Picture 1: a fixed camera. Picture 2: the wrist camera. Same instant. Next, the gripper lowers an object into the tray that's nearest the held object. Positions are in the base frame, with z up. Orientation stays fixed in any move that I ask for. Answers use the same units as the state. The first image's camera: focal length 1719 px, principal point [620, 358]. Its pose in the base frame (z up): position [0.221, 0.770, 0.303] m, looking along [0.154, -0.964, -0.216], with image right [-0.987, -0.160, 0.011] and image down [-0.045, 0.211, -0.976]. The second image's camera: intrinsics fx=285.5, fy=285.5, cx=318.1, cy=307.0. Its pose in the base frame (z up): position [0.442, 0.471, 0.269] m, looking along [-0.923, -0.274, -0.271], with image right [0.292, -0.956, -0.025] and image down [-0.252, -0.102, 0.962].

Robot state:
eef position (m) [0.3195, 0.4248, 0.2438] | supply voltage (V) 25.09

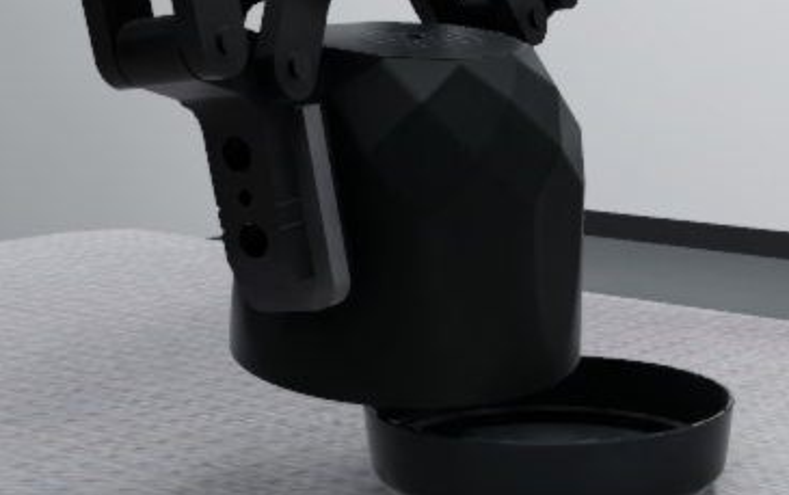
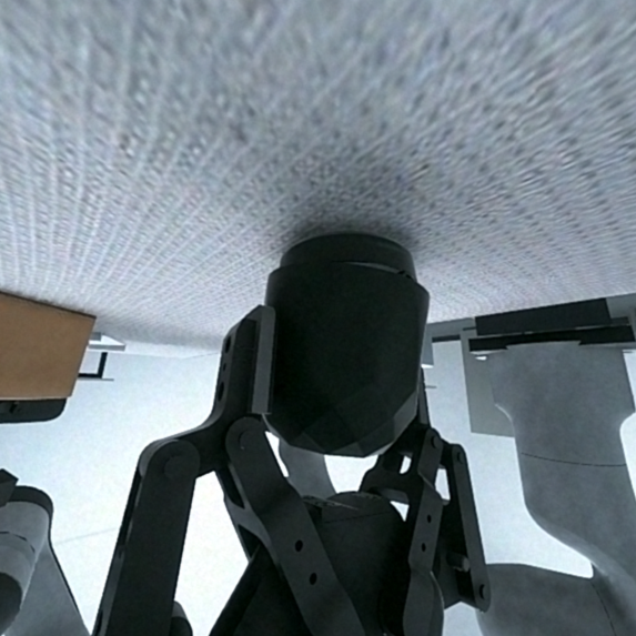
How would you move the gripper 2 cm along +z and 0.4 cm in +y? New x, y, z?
[0.3195, 0.4288, 0.2638]
